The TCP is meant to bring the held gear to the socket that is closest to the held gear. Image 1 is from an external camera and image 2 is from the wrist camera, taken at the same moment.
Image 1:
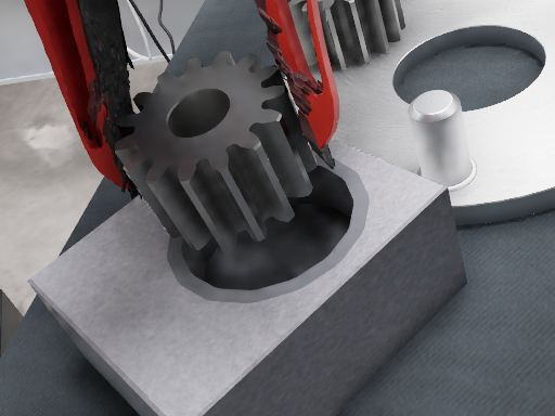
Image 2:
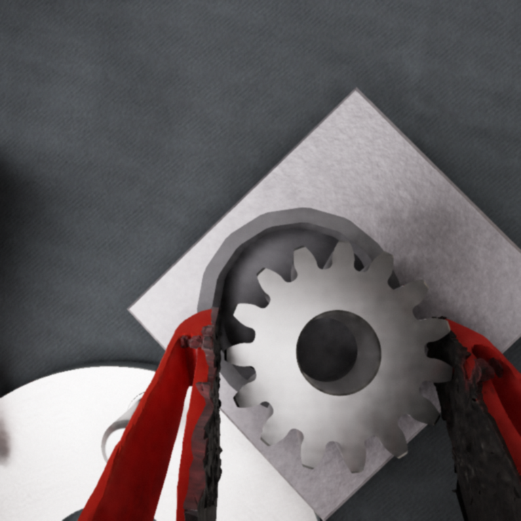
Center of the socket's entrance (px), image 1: (265, 221)
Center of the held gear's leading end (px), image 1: (236, 184)
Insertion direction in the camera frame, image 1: [0.29, 0.72, 0.63]
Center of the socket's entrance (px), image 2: (298, 309)
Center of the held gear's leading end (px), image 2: (325, 349)
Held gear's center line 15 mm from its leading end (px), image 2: (332, 350)
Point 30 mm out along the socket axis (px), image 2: (302, 321)
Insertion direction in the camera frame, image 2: [0.06, 0.03, 1.00]
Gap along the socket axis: 6.3 mm
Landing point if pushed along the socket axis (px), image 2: (323, 345)
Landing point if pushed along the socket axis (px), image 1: (244, 202)
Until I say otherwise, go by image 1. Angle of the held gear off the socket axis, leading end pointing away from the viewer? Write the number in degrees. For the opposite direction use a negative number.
7.3
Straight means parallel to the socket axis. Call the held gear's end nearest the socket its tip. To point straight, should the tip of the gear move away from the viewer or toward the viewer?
toward
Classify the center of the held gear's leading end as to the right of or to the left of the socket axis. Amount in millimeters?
2.9 mm left
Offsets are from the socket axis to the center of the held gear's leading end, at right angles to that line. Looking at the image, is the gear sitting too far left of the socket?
Yes
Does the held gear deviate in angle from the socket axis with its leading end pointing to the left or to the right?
Right
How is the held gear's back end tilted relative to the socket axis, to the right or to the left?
Left
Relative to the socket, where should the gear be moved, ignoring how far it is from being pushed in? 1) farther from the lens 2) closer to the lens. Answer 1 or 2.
2
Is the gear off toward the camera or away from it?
away
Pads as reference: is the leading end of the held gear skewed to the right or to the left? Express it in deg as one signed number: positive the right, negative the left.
0.1
